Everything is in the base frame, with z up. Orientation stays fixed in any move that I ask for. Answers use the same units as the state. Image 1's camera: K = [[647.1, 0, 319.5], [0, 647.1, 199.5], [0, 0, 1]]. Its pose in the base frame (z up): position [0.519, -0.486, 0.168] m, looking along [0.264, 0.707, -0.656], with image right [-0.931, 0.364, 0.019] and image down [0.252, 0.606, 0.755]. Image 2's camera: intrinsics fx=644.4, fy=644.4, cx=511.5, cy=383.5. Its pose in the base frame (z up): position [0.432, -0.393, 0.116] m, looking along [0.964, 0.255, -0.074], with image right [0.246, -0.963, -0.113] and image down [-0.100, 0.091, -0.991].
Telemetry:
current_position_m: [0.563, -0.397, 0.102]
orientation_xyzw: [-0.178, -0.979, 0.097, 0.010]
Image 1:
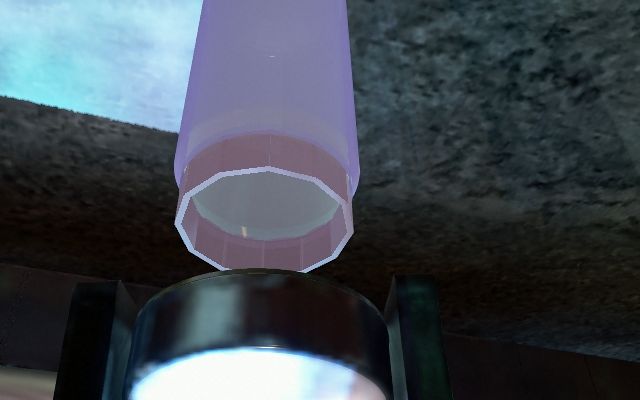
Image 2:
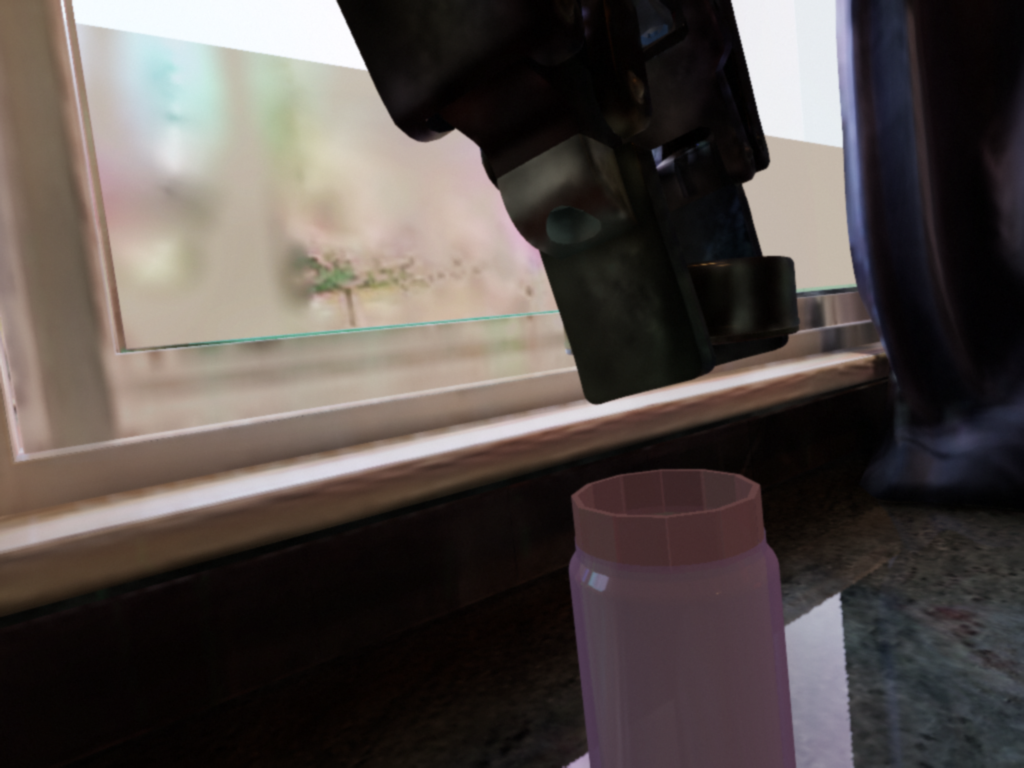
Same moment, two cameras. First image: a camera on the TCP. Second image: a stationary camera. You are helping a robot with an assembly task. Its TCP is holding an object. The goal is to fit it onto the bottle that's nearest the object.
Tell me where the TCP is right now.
[0.563, -0.397, 0.102]
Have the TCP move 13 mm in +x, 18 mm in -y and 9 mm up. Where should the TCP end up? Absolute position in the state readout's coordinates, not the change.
[0.576, -0.415, 0.111]
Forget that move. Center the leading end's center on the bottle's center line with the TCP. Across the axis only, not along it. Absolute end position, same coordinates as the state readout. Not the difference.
[0.566, -0.391, 0.102]
